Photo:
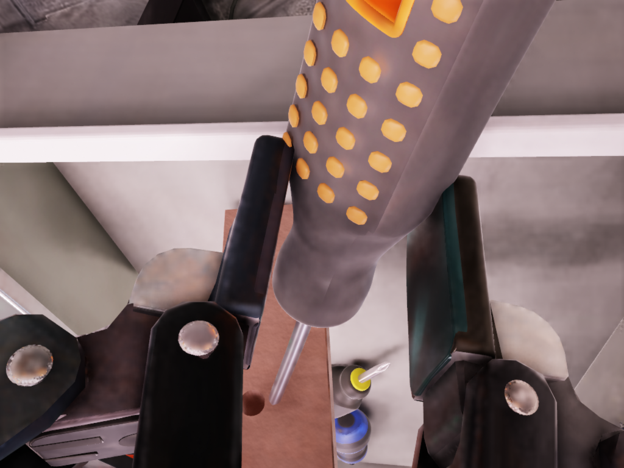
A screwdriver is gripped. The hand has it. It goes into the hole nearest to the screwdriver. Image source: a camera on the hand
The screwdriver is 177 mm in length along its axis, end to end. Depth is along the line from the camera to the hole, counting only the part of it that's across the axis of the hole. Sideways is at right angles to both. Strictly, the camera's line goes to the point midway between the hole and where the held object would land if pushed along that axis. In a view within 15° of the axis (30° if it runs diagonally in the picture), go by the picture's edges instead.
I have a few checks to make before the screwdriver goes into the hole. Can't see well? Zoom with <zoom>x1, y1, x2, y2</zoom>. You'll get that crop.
<zoom>200, 348, 320, 468</zoom>
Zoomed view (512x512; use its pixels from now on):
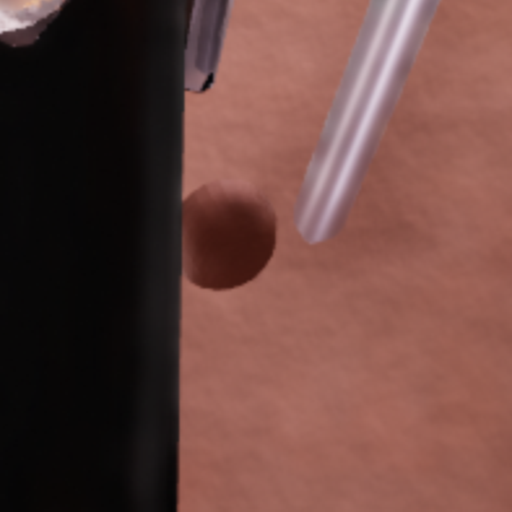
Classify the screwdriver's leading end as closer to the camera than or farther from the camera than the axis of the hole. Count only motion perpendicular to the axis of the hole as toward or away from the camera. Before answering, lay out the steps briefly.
Leading end at [311, 234], hole at [223, 233]
Gap along the axis ≈ 9.7 mm
Pushed straight in, it lands at [327, 271]
Its miss has a component of 83.3 px closer to the camera
Scale that way ≈ 11.3 px/mm
Offset = 83.3 / 11.3 = 7.4 mm
Answer: Closer
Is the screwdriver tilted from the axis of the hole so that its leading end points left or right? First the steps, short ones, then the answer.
Leading end at [311, 234]
30 mm back along its center line: [373, 74]
If it were straight, that would be at [251, 100]
The difference has a component of 121.0 px right
At about 14.17 px/mm, that's 121.0 / 14.17 = 8.5 mm
Its tail end leans asin(8.5 / 30) = 16° that way, so its leading end points left
Answer: Left
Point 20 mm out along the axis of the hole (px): [180, 153]
